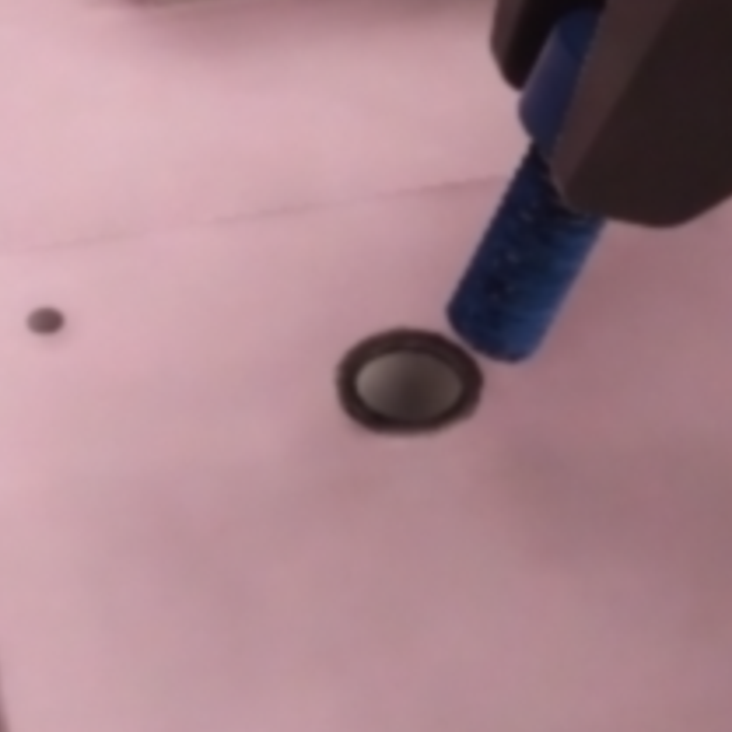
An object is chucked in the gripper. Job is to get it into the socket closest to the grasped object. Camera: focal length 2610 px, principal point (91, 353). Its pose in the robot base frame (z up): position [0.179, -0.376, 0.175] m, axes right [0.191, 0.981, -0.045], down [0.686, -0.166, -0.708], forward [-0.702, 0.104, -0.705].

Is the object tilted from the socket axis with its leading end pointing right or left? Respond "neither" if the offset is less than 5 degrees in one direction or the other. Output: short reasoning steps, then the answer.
Leading end at (489, 331)
10 mm back along its center line: (539, 238)
If it were straight, that would be at (497, 241)
The difference has a component of 41.5 px right
At about 12.74 px/mm, that's 41.5 / 12.74 = 3.3 mm
Its rear end leans asin(3.3 / 10) = 19° that way, so its leading end points left
Answer: left
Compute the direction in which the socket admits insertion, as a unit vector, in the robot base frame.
[0.00, 0.00, -1.00]
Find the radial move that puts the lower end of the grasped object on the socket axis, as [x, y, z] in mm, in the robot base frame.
[-4.0, -5.4, 0.0]
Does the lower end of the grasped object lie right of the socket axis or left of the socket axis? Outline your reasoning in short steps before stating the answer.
Leading end at (489, 331), socket at (408, 382)
Gap along the axis ≈ 8.6 mm
Pushed straight in, it lands at (483, 404)
Its miss has a component of 76.1 px right
Scale that way ≈ 11.91 px/mm
Offset = 76.1 / 11.91 = 6.4 mm
Answer: right
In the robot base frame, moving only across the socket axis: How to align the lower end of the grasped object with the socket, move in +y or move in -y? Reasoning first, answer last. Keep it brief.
Move right ≈ -6.4 mm, along [0.33, 0.94, 0.00]
Move away from the camera ≈ 2.0 mm, along [-0.94, 0.33, 0.00]
y: -6.4 × 0.94 + 2.0 × 0.33 = -5.4 mm
Answer: -y
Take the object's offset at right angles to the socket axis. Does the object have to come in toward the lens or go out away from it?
out
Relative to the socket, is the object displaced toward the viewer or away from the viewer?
Toward the viewer
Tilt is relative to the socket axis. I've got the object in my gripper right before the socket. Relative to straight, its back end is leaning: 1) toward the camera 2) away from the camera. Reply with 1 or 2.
2
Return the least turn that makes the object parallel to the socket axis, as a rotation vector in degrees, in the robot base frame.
[21, 2, 0]
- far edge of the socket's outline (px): (411, 345)
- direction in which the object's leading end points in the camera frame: [-0.30, 0.74, 0.60]
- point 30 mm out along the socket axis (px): (424, 109)
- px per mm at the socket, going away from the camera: 8.4
